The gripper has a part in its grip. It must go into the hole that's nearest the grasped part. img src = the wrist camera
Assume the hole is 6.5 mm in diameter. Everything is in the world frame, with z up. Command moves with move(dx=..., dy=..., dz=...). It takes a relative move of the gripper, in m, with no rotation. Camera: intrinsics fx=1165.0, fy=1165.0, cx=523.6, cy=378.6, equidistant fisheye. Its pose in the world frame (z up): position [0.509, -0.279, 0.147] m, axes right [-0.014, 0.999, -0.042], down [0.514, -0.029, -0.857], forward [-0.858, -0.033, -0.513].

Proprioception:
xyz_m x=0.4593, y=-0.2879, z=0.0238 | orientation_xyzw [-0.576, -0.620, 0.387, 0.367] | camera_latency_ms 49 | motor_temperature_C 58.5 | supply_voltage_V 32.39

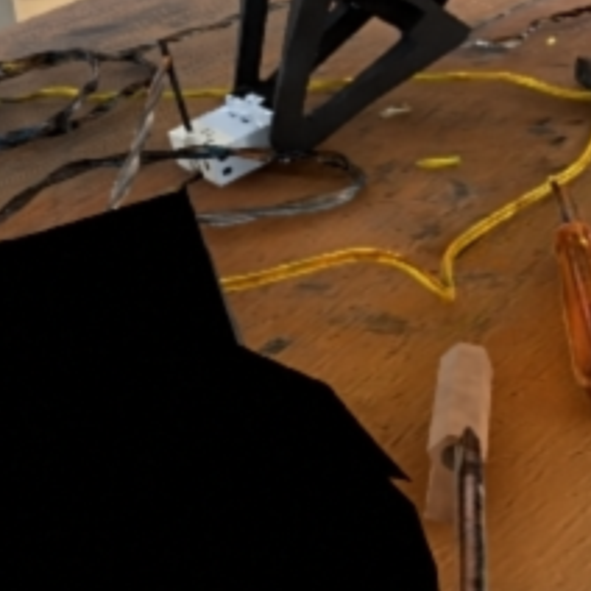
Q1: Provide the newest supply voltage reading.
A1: 32.39 V
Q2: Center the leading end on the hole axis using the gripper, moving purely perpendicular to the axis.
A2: move(dx=0.0000, dy=-0.0030, dz=-0.0091)
